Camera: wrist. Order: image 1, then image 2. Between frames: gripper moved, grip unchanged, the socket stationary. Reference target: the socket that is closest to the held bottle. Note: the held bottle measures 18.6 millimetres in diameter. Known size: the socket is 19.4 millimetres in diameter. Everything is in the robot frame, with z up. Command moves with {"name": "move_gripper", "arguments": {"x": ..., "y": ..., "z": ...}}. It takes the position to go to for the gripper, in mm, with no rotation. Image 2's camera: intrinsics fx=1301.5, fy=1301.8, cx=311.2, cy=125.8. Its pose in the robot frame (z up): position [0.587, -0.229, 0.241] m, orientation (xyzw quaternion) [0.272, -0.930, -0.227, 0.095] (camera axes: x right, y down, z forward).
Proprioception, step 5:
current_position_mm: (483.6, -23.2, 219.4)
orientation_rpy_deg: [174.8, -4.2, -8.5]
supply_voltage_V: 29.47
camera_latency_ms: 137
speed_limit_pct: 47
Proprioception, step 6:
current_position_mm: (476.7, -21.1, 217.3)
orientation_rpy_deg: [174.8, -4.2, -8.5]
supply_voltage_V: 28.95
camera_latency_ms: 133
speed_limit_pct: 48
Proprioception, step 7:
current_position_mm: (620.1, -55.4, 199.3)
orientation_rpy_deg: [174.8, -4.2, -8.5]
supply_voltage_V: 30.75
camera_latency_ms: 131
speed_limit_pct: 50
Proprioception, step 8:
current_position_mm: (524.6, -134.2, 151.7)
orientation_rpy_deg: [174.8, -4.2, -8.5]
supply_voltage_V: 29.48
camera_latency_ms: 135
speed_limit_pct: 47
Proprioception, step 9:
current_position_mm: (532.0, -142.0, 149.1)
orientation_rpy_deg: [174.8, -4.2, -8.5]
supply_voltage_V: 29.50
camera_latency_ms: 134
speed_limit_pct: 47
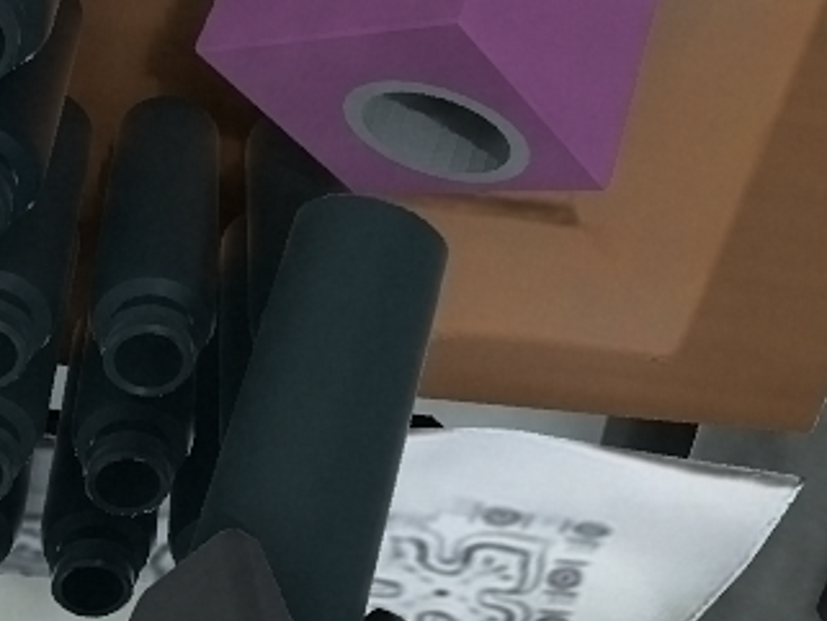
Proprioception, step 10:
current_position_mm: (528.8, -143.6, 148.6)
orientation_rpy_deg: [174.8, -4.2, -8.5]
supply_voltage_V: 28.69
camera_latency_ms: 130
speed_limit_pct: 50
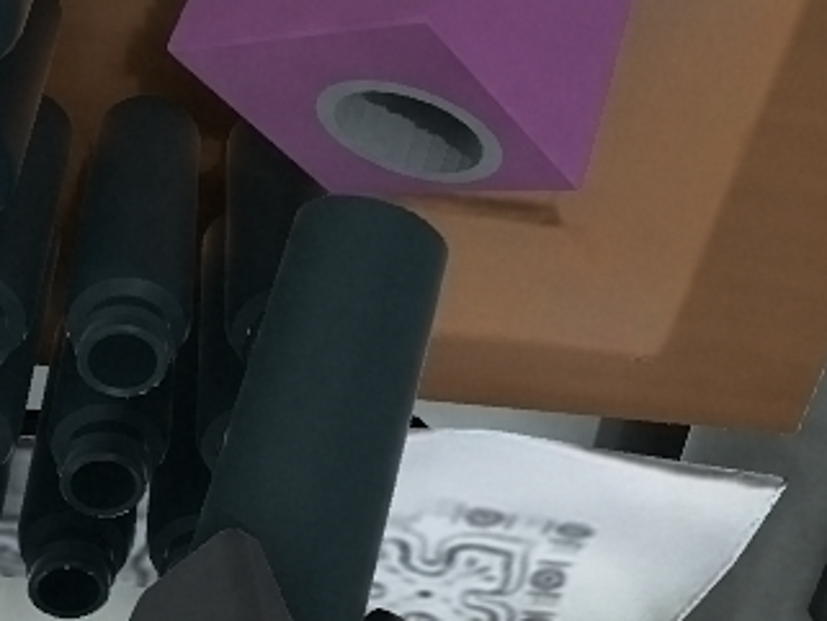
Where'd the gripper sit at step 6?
(476.7, -21.1, 217.3)
